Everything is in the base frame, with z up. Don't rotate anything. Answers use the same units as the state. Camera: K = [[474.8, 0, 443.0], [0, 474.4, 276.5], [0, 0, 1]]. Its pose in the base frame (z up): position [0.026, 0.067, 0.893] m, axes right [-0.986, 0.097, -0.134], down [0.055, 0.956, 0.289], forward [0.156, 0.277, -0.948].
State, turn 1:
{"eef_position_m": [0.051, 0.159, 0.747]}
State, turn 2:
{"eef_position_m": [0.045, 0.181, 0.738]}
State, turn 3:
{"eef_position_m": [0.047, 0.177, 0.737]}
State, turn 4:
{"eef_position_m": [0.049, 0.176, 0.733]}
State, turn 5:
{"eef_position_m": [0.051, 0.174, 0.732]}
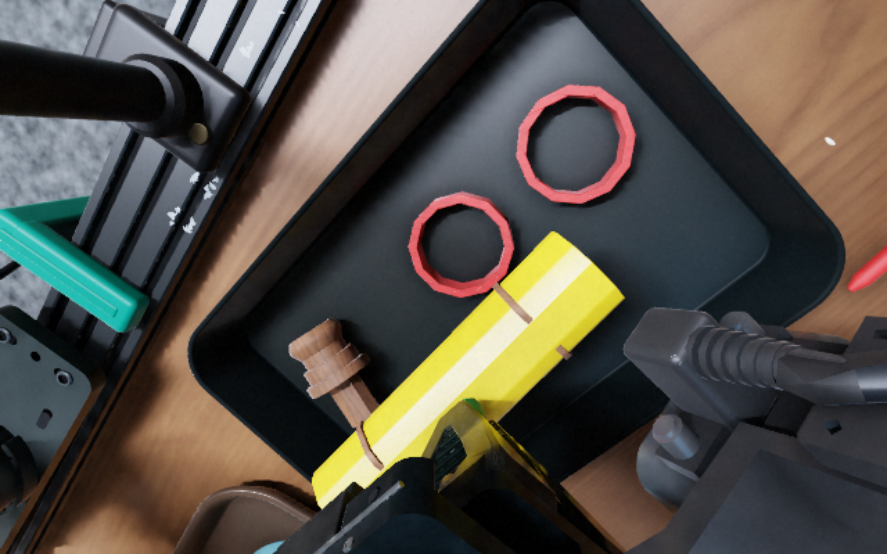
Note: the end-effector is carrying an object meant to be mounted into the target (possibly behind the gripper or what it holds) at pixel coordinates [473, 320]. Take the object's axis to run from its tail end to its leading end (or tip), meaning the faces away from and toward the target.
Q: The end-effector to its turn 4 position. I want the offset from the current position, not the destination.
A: [-0.002, 0.002, 0.001]
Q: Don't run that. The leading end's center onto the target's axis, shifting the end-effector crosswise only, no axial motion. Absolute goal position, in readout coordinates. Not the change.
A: [0.046, 0.151, 0.732]
